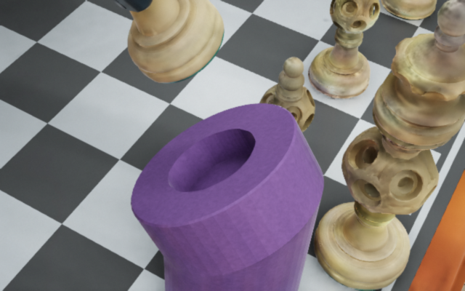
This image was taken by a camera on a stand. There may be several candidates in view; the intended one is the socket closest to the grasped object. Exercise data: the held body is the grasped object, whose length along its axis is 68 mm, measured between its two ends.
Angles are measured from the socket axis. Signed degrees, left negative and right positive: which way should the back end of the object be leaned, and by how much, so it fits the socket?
+10°

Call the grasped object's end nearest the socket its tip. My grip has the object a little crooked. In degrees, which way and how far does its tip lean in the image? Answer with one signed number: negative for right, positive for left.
-10°

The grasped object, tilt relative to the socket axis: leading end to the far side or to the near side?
Far side

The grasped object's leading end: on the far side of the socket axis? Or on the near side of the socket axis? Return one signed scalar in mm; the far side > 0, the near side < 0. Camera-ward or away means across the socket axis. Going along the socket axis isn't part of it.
2.0

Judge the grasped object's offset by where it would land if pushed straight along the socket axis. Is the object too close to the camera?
No.
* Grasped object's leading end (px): [183, 45]
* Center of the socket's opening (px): [210, 159]
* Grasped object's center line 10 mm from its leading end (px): [165, 24]
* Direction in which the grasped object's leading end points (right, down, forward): [0.47, 0.48, 0.74]
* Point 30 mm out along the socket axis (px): [164, 84]
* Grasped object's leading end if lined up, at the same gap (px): [153, 65]
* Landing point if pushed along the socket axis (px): [238, 139]
